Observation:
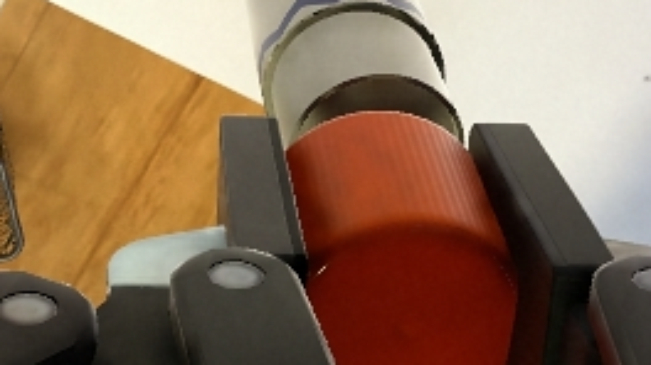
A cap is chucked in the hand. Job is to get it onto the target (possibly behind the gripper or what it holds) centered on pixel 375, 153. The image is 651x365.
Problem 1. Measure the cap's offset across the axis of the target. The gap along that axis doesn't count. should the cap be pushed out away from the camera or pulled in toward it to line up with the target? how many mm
pushed out away from the camera, 2.8 mm

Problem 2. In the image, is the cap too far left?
Yes

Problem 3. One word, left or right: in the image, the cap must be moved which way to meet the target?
right

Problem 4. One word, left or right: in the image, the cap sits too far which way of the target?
left
